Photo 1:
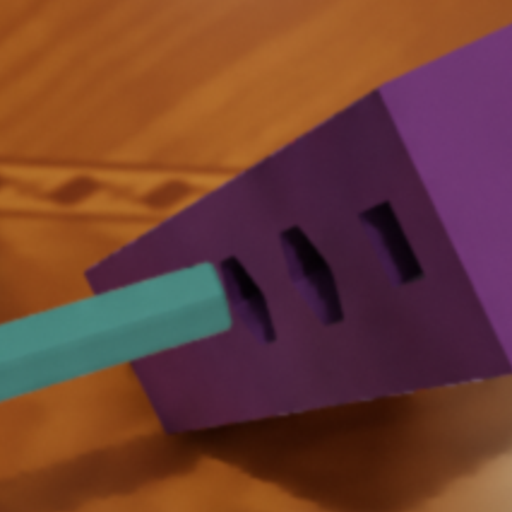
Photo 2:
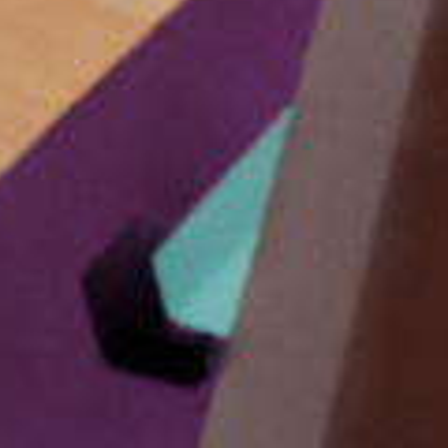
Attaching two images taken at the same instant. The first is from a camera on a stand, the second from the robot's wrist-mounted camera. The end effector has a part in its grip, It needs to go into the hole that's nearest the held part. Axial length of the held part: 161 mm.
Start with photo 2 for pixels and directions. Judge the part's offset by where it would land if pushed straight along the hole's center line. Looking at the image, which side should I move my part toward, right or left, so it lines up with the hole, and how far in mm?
Left, 2.5 mm

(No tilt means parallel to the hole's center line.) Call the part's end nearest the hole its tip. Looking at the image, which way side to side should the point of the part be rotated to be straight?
Right

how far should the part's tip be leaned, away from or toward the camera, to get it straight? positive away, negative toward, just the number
+4°

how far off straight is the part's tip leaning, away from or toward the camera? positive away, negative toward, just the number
-4°

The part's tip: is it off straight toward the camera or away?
Toward, by 4°.

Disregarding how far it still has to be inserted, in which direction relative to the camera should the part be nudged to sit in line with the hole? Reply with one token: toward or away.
away
